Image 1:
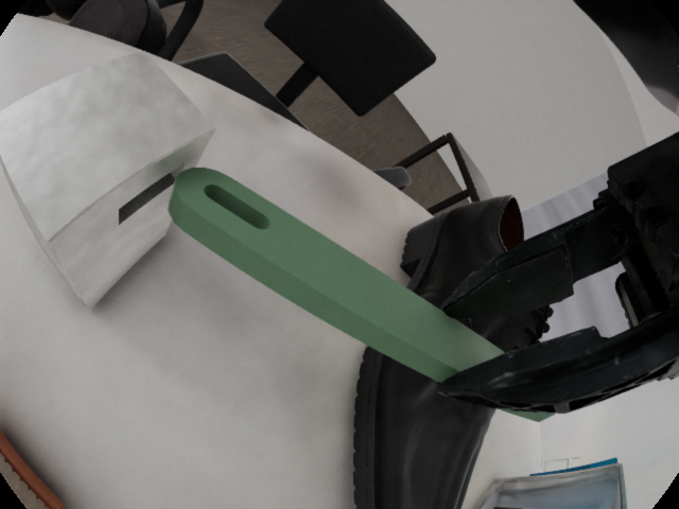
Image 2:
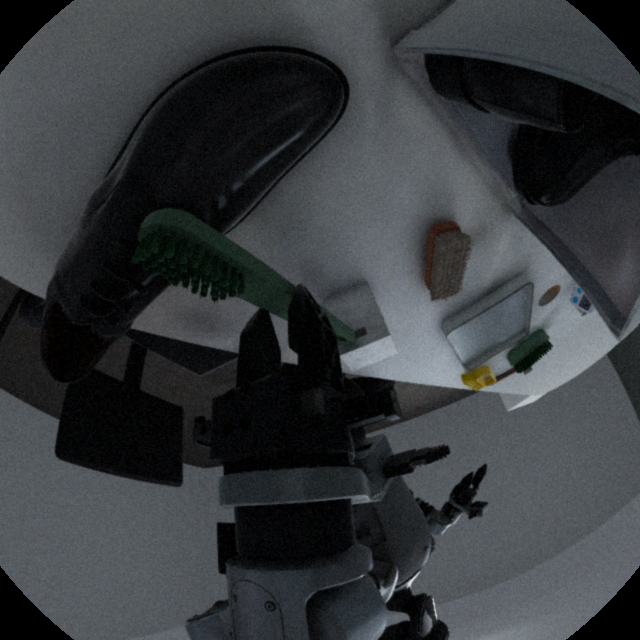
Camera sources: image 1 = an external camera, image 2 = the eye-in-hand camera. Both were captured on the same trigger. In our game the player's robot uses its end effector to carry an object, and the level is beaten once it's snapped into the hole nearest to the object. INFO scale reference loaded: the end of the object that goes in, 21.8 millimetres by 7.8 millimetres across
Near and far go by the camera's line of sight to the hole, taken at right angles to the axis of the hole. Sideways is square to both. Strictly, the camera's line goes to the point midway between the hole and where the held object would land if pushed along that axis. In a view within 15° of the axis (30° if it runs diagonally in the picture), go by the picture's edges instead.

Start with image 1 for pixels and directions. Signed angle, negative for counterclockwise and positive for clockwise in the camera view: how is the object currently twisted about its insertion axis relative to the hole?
17°
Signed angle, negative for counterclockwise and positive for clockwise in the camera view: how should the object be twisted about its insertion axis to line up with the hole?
-17°
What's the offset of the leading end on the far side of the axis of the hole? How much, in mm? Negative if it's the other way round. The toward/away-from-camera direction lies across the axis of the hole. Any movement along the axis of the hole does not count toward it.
-0.1
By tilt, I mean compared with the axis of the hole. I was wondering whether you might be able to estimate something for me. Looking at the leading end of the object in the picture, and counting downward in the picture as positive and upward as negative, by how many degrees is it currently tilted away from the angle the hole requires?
+13°
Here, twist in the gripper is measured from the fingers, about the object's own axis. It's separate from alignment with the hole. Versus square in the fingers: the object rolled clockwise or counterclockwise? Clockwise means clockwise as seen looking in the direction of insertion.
Clockwise
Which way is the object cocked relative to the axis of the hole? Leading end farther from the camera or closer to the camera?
Farther
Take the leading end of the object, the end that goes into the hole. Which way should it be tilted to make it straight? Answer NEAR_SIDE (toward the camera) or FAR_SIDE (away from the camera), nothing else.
NEAR_SIDE
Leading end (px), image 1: (178, 182)
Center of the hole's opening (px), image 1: (151, 192)
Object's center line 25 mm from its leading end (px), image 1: (253, 231)
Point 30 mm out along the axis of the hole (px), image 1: (225, 272)
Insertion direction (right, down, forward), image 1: [-0.65, -0.70, -0.30]
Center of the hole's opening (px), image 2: (354, 335)
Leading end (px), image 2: (348, 339)
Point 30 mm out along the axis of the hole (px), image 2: (343, 318)
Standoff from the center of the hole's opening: 3.5 mm
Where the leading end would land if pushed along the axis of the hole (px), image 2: (349, 340)
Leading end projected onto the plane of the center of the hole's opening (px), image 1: (170, 173)
